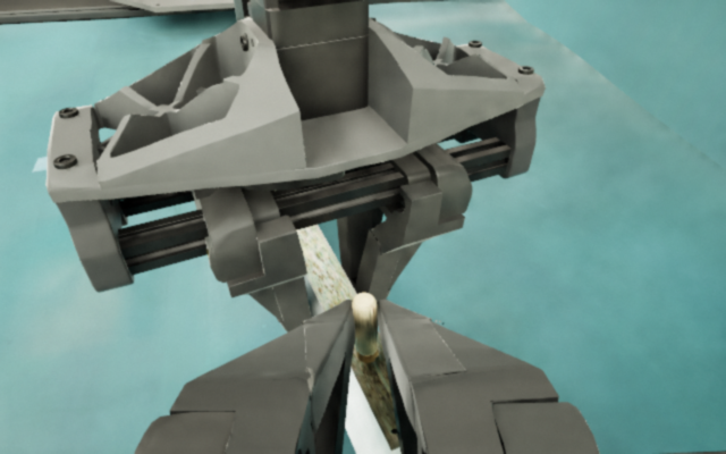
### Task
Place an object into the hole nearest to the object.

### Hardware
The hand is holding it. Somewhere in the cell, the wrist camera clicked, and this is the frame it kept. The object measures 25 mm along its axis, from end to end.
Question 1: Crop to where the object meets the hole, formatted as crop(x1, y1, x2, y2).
crop(300, 280, 430, 410)
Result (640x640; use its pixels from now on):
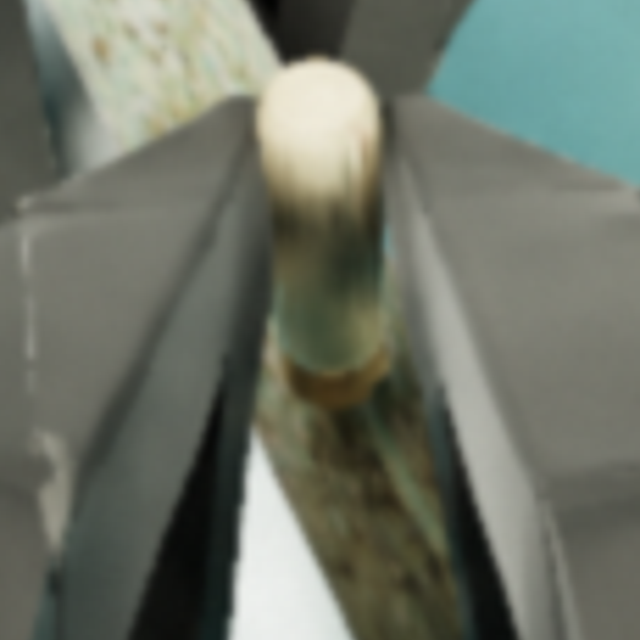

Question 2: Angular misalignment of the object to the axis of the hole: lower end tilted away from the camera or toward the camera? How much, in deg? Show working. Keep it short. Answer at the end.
Lower end at (331, 340)
20 mm back along its center line: (319, 141)
If it were straight, that would be at (339, 159)
The difference has a component of 18.1 px away from the camera
At about 12.08 px/mm, that's 18.1 / 12.08 = 1.5 mm
Its top leans asin(1.5 / 20) = 4° that way, so its lower end points toward the camera
Answer: 4° toward

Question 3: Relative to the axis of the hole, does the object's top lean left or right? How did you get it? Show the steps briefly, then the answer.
Lower end at (331, 340)
20 mm back along its center line: (319, 141)
If it were straight, that would be at (339, 159)
The difference has a component of 21.1 px left
At about 15.23 px/mm, that's 21.1 / 15.23 = 1.4 mm
Its top leans asin(1.4 / 20) = 4° that way, so its lower end points right
Answer: left

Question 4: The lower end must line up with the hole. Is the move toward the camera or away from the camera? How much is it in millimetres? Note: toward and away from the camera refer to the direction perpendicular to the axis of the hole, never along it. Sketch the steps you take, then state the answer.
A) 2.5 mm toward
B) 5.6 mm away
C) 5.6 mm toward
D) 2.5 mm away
Lower end at (331, 340), hole at (334, 358)
Gap along the axis ≈ 5.7 mm
Pushed straight in, it lands at (329, 387)
Its miss has a component of 29.1 px toward the camera
Scale that way ≈ 11.85 px/mm
Offset = 29.1 / 11.85 = 2.5 mm
Answer: D

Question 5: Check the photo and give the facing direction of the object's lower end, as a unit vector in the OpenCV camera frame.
[0.05, 0.80, 0.60]

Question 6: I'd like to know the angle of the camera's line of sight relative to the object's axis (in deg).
39
